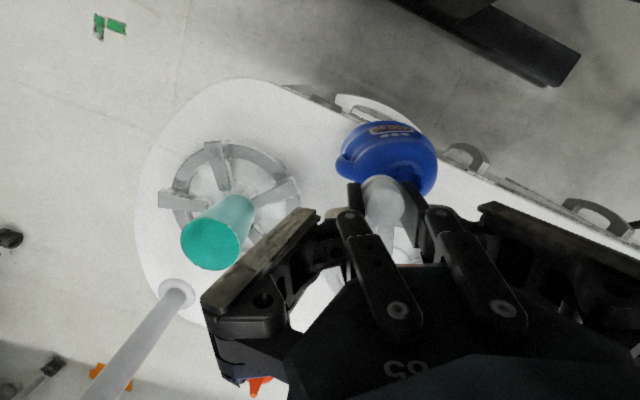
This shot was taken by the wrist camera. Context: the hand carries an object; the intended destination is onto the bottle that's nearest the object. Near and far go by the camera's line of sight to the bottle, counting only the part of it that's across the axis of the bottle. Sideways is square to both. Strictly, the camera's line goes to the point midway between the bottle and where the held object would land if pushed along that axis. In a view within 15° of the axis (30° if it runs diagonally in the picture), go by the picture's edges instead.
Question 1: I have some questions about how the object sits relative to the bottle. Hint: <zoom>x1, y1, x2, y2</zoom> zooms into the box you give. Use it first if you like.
<zoom>300, 100, 450, 250</zoom>
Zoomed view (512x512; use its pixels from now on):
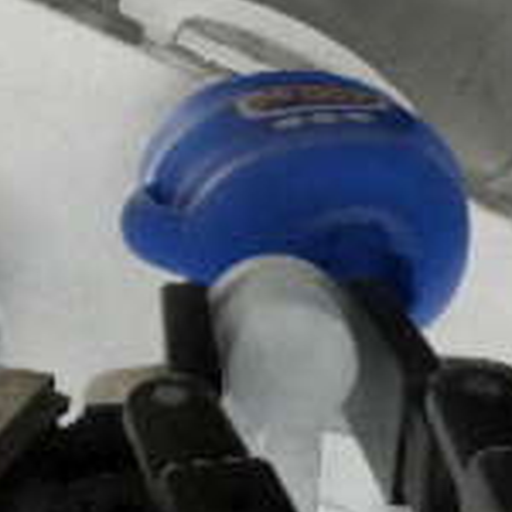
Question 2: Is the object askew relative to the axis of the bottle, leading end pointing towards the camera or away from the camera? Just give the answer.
away
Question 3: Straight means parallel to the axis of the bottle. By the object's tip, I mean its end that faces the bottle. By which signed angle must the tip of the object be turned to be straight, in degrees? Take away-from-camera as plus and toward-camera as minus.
-5°
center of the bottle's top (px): x=367, y=288
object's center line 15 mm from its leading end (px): x=283, y=351
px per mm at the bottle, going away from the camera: 5.3
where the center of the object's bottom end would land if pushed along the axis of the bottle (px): x=264, y=309
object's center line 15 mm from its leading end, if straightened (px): x=284, y=360
